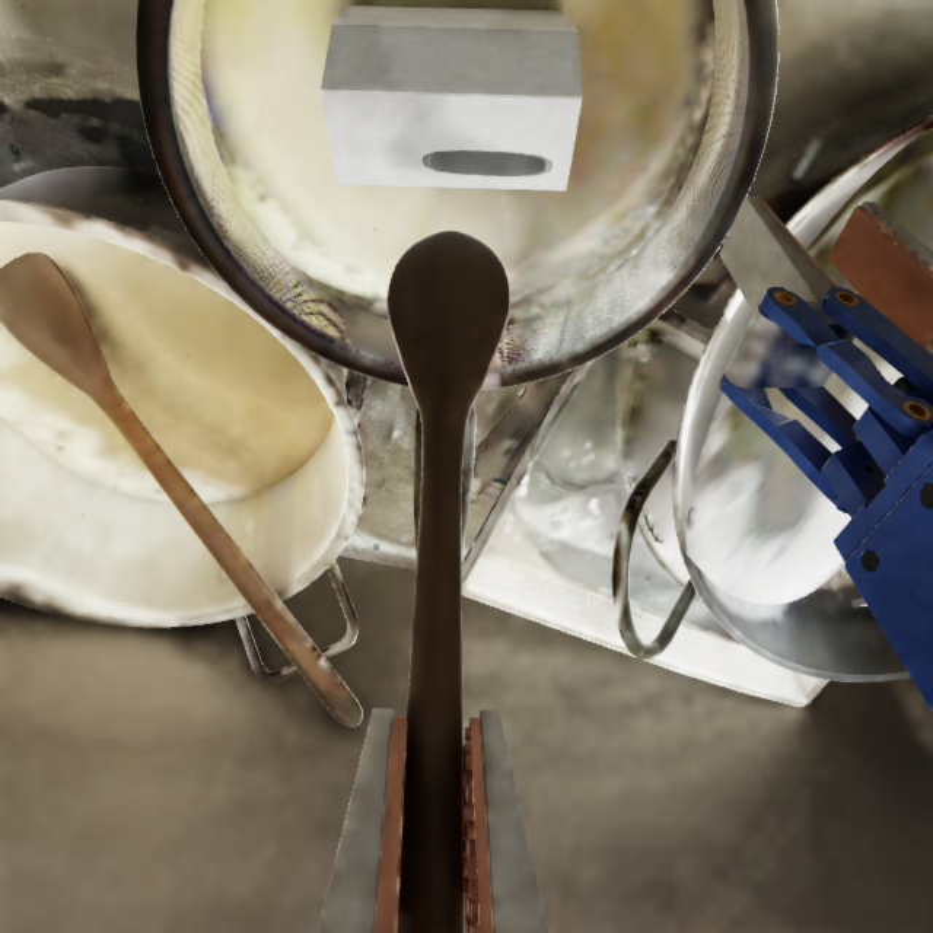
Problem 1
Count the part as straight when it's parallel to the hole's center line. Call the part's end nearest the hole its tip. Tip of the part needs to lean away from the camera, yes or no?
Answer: No

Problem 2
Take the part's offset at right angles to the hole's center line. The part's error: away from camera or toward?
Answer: Away from the camera.

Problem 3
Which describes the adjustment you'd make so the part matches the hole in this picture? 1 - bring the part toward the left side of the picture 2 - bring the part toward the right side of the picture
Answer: 2

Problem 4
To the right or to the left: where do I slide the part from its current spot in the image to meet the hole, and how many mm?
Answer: To the right, 11 mm

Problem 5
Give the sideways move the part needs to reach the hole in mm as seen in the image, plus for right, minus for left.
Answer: +11 mm
